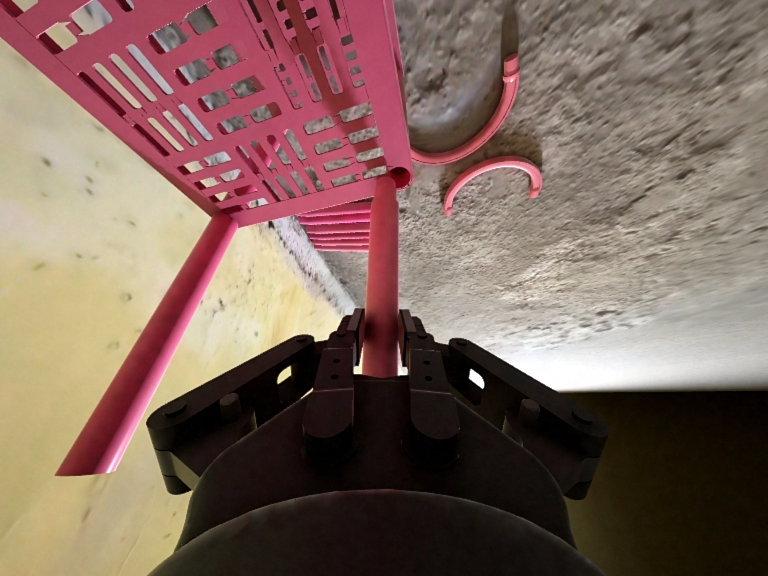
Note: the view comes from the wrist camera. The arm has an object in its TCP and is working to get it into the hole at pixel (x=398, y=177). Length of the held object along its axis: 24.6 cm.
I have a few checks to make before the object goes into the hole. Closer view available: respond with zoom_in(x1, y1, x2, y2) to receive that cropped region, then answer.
zoom_in(340, 130, 460, 250)
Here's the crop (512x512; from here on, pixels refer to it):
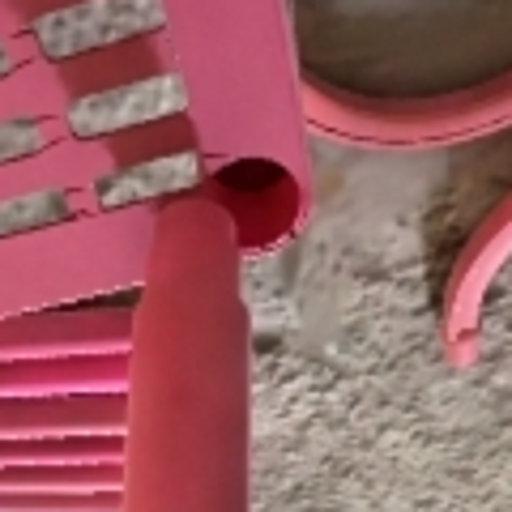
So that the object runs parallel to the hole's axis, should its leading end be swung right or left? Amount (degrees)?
Left, 1 deg
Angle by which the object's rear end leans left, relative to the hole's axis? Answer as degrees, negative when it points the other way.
1
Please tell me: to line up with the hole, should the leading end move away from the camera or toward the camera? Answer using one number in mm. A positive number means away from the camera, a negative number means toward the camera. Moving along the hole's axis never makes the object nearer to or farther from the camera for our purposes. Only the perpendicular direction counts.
-2.8
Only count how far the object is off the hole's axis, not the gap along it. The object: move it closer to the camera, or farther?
Closer
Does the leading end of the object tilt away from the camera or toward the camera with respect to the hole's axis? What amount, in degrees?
Toward, 11 deg
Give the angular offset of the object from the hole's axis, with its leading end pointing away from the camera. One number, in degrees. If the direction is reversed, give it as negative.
-11
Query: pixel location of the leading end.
(194, 232)
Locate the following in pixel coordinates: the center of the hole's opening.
(251, 204)
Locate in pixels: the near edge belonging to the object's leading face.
(193, 198)
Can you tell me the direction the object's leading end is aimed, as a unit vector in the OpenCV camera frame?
[0.03, -0.94, 0.35]
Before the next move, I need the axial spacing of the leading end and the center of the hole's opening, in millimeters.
5.0 mm
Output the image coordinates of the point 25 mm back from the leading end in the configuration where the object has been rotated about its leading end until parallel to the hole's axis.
(193, 306)
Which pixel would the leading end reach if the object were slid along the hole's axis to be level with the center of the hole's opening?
(195, 218)
